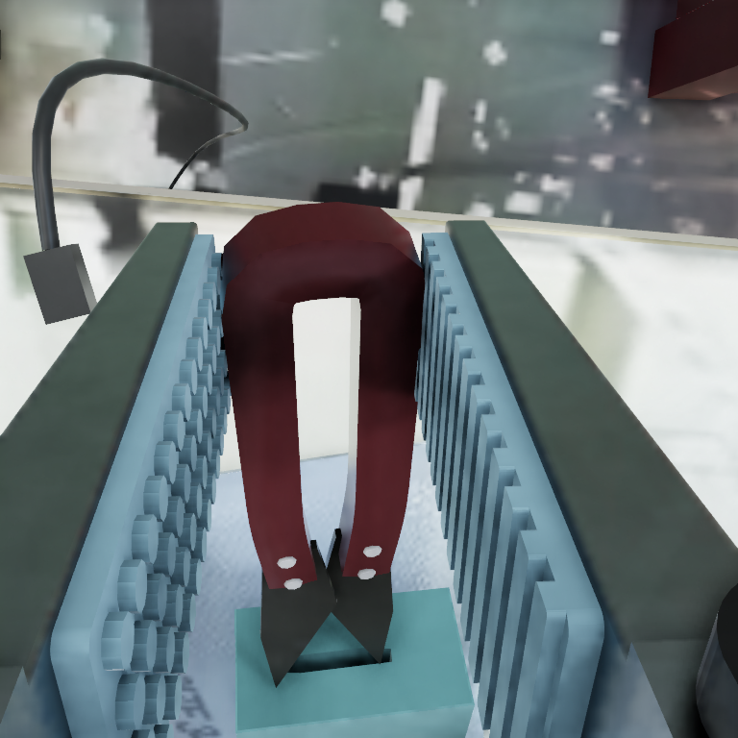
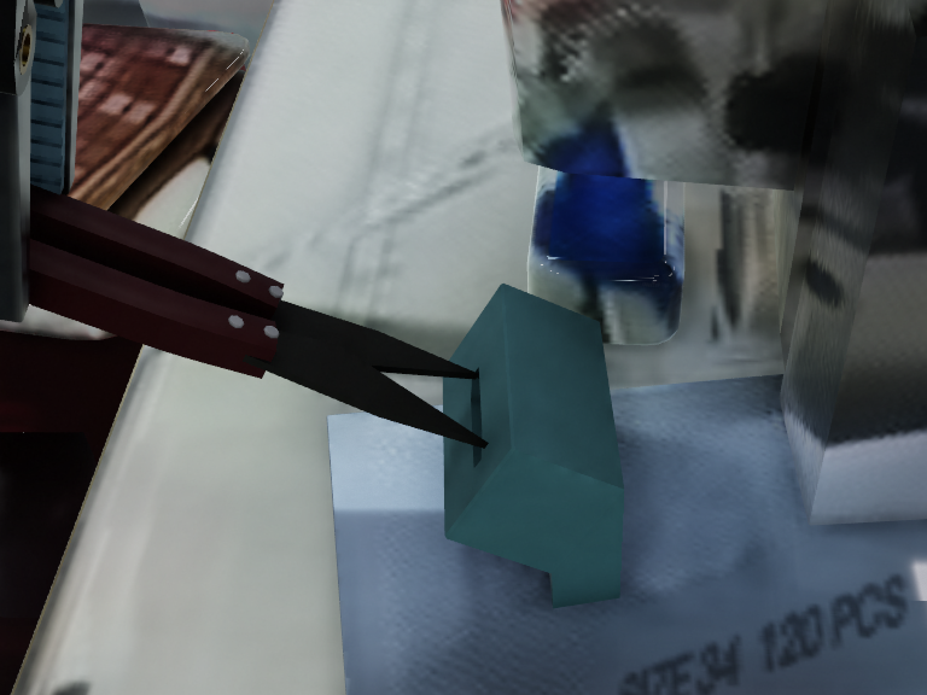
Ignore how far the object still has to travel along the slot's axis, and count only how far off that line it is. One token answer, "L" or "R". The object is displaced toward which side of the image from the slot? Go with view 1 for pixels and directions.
L
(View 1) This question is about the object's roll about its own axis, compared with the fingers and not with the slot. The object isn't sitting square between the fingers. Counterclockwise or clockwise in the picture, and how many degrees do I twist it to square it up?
Clockwise, 11°
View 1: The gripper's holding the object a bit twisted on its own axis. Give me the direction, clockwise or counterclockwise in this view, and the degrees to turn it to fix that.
Clockwise, 11°
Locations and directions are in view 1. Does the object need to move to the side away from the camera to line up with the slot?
Yes
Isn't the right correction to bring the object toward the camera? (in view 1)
No
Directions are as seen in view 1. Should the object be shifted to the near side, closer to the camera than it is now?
No
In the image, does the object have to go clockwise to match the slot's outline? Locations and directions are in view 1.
Yes.
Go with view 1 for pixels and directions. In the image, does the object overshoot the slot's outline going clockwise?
No.
